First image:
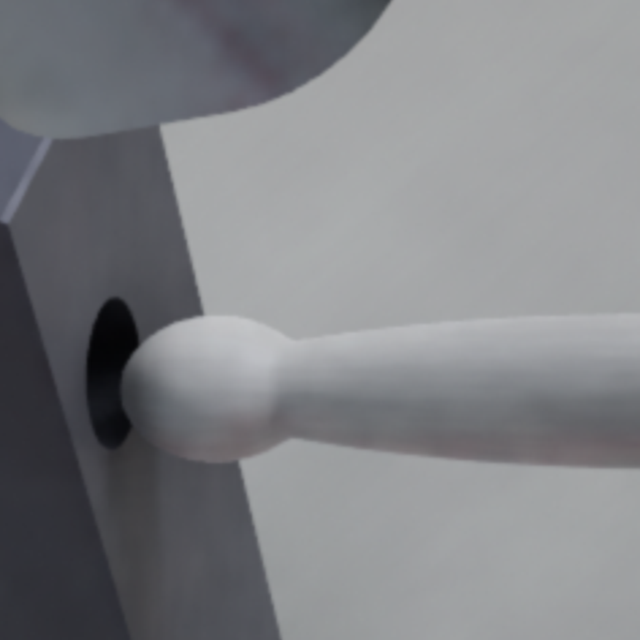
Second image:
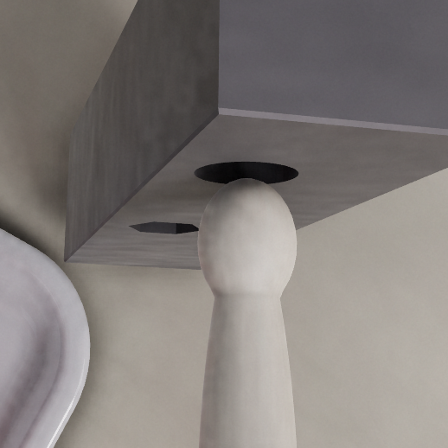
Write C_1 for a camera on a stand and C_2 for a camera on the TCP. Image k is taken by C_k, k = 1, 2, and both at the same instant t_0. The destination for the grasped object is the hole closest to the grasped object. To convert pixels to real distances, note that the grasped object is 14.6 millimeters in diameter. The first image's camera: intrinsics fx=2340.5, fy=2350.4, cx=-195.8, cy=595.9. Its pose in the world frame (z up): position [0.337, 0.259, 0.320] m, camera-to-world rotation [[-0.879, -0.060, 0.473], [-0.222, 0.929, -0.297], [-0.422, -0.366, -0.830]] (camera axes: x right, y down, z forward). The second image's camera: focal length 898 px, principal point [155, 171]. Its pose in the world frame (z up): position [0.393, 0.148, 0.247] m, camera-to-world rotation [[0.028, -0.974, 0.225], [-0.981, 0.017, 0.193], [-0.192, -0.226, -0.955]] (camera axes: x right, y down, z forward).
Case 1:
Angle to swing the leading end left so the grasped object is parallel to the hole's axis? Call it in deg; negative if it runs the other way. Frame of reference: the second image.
0
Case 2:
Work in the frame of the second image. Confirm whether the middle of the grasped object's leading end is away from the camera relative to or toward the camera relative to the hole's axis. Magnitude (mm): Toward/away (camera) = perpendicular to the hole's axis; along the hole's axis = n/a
Away, 3.0 mm
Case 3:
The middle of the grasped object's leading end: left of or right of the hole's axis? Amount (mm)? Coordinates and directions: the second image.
Right, 0.1 mm
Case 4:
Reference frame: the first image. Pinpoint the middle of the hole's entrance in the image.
[114, 373]
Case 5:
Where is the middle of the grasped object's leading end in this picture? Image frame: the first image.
[123, 388]
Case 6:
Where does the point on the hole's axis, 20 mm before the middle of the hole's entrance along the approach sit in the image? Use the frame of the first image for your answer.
[307, 377]
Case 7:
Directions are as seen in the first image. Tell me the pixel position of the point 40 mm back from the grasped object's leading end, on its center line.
[523, 391]
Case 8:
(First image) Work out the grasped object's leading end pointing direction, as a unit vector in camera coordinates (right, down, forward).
[-0.88, -0.05, 0.48]
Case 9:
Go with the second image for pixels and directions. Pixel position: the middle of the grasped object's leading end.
[246, 179]
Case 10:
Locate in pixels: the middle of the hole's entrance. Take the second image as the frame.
[246, 173]
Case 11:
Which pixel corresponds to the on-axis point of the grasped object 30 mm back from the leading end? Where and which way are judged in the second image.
[247, 383]
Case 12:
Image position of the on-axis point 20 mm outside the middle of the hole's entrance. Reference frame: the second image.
[245, 310]
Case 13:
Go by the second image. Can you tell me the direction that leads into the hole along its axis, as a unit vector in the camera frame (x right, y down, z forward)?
[0.03, -0.97, 0.23]
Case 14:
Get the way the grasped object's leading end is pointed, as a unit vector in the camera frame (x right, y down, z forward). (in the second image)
[0.02, -0.97, 0.23]
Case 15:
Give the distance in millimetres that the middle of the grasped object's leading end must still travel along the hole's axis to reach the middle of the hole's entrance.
0.1 mm
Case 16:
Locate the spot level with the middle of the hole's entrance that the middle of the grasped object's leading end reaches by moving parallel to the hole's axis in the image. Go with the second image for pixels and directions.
[246, 178]
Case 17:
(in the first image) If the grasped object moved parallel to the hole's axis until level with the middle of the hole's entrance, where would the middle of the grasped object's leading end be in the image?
[122, 388]
